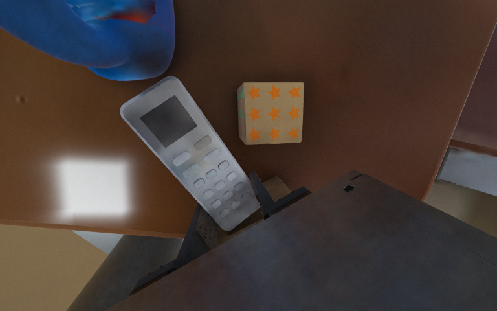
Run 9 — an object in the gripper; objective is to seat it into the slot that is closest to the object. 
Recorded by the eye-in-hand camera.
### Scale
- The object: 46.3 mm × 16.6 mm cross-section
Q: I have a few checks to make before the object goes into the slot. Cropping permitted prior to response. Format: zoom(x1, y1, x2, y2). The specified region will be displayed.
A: zoom(50, 20, 310, 280)
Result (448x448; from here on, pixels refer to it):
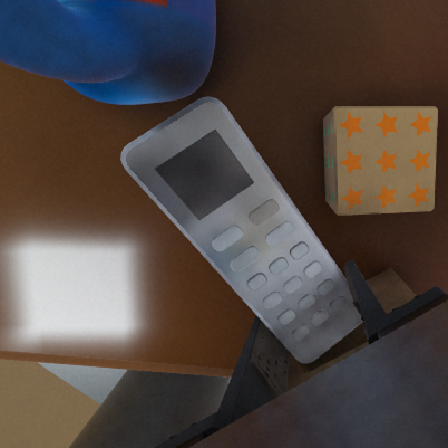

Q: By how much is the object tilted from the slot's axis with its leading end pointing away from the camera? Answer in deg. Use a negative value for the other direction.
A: +10

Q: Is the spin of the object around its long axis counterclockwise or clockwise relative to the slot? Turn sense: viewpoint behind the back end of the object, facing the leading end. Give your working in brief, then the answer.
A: Across its leading end, its midline runs from [305, 359] to [363, 313]
Matched to the slot, that would run from [304, 355] to [365, 316]
So it's rolled about 9° counterclockwise
=> Counterclockwise

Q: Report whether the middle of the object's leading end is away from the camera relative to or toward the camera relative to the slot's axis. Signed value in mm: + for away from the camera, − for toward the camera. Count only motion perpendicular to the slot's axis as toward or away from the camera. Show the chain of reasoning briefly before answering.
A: Leading end at [335, 335], slot at [338, 344]
Gap along the axis ≈ 3.5 mm
Pushed straight in, it lands at [337, 340]
Its miss has a component of 3.9 px away from the camera
Scale that way ≈ 0.95 px/mm
Offset = 3.9 / 0.95 = 4.1 mm
=> +4.1

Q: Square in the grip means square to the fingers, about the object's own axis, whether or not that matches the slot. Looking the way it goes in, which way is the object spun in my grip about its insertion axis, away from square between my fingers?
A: Counterclockwise

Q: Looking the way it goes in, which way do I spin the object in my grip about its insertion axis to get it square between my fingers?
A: Clockwise
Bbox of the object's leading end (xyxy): [305, 311, 367, 363]
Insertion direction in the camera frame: [0.43, 0.86, 0.26]
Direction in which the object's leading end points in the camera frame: [0.48, 0.75, 0.45]
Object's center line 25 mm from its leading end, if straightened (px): [315, 299]
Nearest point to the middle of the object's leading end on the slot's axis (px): [335, 340]
